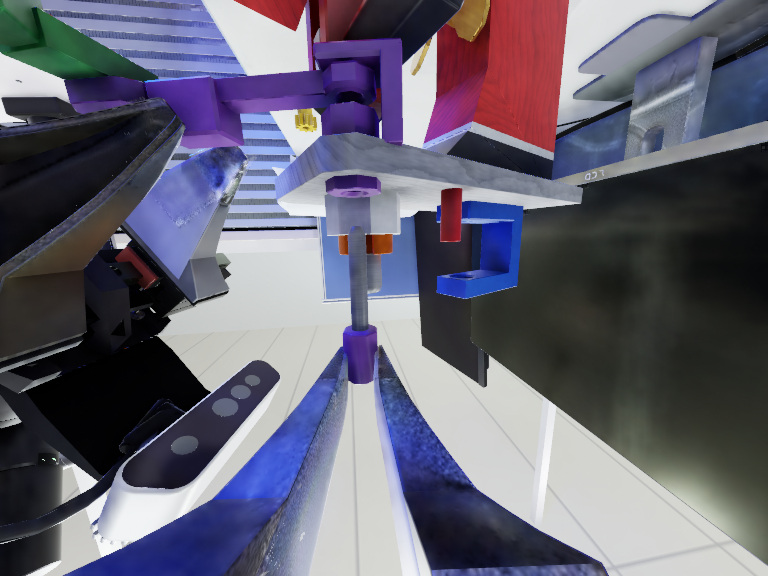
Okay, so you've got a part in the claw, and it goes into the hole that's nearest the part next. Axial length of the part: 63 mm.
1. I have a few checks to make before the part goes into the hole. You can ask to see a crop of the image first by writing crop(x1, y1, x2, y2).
crop(270, 140, 440, 310)
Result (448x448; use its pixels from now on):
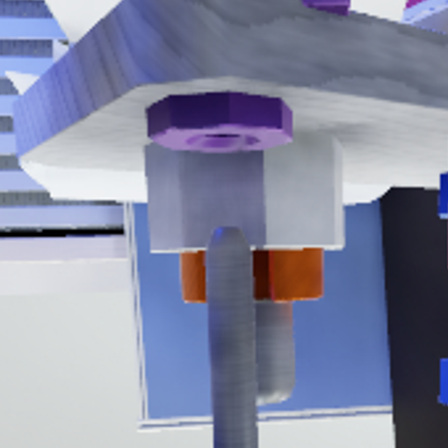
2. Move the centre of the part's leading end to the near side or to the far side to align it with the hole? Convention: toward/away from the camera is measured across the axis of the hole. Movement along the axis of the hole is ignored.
Near side
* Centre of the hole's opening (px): (222, 140)
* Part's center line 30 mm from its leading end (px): (235, 427)
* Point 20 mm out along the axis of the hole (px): (229, 291)
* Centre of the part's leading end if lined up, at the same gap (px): (226, 225)
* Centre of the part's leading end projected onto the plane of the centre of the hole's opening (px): (223, 147)
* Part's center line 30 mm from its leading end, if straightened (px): (237, 426)
